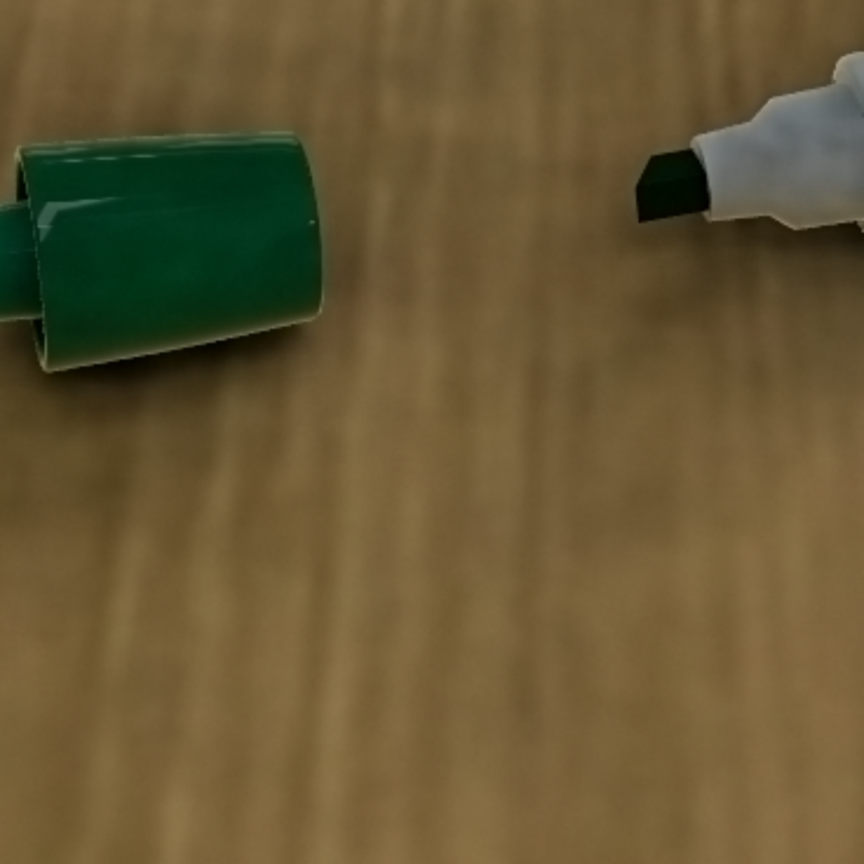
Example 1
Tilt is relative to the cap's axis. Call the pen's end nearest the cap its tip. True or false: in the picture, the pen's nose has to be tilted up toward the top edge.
True
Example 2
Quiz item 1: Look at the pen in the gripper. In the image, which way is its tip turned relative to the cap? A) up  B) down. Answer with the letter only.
B
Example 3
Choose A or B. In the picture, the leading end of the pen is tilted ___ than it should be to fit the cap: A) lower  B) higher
A
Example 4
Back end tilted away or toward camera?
toward
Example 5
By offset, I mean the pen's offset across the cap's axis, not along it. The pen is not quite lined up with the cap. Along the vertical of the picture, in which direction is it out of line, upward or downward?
Downward
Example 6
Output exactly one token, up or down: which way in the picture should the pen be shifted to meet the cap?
up
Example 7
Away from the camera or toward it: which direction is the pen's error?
Away from the camera.
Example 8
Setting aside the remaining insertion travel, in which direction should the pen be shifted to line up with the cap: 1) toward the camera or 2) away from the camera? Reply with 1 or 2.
1
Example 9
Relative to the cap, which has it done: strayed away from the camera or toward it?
away
